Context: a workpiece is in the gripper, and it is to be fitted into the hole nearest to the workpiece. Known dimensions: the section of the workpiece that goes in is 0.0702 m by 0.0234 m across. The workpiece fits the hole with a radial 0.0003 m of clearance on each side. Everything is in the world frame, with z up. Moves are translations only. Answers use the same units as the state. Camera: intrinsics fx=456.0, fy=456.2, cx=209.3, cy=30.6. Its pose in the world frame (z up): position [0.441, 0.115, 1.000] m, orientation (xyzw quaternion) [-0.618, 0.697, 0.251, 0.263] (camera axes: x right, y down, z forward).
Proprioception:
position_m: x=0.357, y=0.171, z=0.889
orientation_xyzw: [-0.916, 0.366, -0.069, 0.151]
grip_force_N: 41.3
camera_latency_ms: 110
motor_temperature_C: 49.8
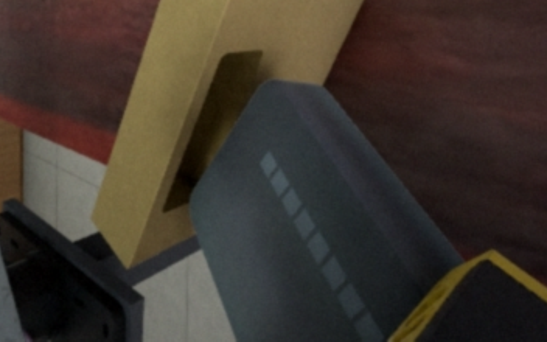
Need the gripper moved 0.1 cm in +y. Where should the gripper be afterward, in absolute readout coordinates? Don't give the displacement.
x=0.357, y=0.172, z=0.889

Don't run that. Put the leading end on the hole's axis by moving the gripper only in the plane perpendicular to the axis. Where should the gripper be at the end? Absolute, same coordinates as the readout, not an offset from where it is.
x=0.355, y=0.172, z=0.896
